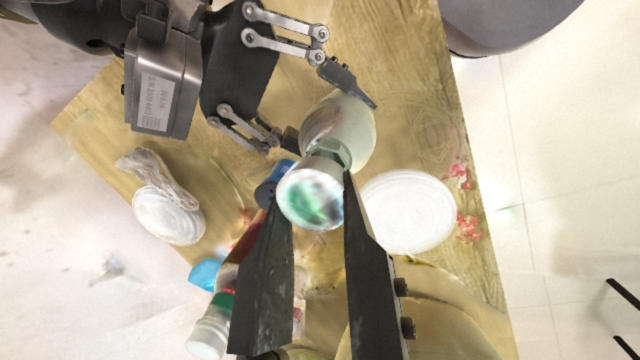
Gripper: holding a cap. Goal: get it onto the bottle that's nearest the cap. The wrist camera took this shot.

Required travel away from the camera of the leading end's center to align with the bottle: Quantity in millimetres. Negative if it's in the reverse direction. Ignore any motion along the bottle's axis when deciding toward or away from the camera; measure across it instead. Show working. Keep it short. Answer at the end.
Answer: Leading end at (318, 186), bottle at (324, 168)
Gap along the axis ≈ 19.4 mm
Pushed straight on, it lands at (325, 168)
Its miss has a component of 0.6 px towards the camera
Scale that way ≈ 1.67 px/mm
Offset = 0.6 / 1.67 = 0.4 mm
Answer: 0.4
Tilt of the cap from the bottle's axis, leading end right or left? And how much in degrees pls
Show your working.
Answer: Leading end at (318, 186)
10 mm back along its center line: (313, 198)
If it were straight, that would be at (314, 198)
The difference has a component of 0.9 px left
At about 2.42 px/mm, that's 0.9 / 2.42 = 0.4 mm
Its rear end leans asin(0.4 / 10) = 2° that way, so its leading end points right
Answer: right, 2°
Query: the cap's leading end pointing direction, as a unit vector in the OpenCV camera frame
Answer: [0.21, -0.48, 0.85]
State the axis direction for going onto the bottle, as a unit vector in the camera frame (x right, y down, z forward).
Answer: [0.17, -0.47, 0.86]
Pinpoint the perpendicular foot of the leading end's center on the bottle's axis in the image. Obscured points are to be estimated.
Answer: (318, 186)
